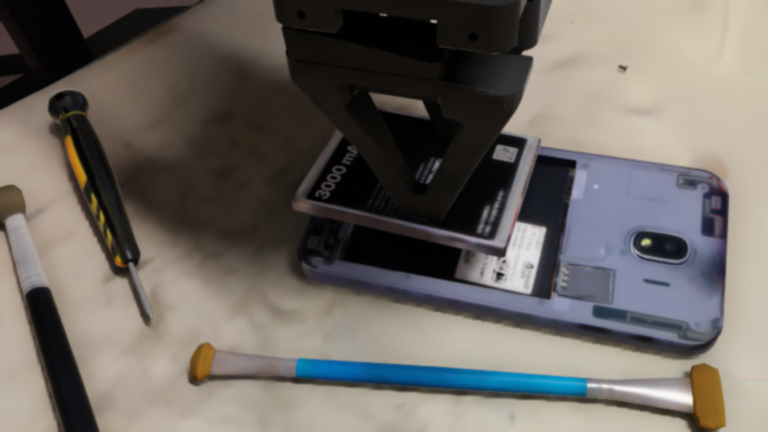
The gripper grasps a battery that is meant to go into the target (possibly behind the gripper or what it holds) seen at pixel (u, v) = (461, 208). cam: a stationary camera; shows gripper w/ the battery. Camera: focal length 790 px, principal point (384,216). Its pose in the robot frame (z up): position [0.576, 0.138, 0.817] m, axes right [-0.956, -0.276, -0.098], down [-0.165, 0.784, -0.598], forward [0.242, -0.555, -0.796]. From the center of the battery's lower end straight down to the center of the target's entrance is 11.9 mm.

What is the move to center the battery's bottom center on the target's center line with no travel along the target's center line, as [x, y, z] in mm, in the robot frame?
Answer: [-16.0, 2.6, 0.0]
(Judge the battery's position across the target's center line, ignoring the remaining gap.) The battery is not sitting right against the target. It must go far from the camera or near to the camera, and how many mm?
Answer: Near to the camera, by 7.1 mm.
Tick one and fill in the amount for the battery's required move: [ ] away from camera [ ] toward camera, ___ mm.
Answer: Toward camera, 7.1 mm
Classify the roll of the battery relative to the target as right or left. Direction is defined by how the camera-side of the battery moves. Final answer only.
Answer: left
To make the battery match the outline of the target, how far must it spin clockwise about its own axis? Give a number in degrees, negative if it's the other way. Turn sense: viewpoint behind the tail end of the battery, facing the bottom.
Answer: -2.4
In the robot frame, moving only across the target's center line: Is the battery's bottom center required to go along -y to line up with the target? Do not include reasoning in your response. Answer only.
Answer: no
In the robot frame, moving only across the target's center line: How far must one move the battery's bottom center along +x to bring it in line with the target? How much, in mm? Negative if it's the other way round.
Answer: -16.0
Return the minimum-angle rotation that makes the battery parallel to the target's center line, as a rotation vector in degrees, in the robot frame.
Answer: [-9, 2, 0]
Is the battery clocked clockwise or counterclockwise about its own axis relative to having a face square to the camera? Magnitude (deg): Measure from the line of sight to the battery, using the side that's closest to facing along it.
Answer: clockwise, 16.5 degrees
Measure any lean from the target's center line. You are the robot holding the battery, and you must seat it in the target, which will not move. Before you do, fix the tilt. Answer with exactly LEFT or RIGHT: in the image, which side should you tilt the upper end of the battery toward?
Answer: LEFT
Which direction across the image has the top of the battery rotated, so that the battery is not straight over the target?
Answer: Right
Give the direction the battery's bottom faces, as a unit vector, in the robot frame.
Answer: [0.03, 0.16, -0.99]
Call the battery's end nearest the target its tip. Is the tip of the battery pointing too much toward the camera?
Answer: Yes
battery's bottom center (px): (420,177)
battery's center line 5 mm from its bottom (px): (420,167)
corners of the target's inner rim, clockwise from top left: (385,131), (578,159), (551,301), (337,260)
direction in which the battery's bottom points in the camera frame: [0.02, 0.71, 0.70]
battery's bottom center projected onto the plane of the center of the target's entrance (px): (422,196)
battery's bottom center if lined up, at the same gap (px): (460,189)
